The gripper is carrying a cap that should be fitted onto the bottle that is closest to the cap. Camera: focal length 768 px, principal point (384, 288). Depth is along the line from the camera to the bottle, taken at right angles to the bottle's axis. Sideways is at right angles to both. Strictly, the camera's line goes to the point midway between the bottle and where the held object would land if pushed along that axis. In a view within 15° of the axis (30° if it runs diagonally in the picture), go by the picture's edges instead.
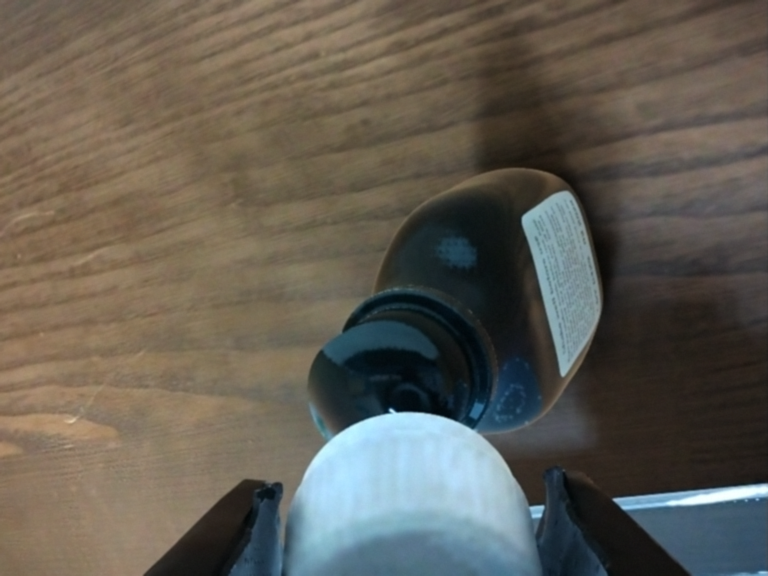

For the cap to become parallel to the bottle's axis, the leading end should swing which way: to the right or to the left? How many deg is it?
right, 22°
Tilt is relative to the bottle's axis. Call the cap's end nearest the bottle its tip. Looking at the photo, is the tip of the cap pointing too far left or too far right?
It's pointing too far left.
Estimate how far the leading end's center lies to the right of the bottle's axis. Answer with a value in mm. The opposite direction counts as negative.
14
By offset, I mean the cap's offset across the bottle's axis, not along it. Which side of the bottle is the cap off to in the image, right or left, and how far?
Right, 14 mm
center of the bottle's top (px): (373, 403)
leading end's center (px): (407, 507)
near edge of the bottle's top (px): (418, 353)
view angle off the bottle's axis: 35°
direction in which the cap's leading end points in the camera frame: [0.00, -0.34, 0.94]
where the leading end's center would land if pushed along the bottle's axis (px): (453, 451)
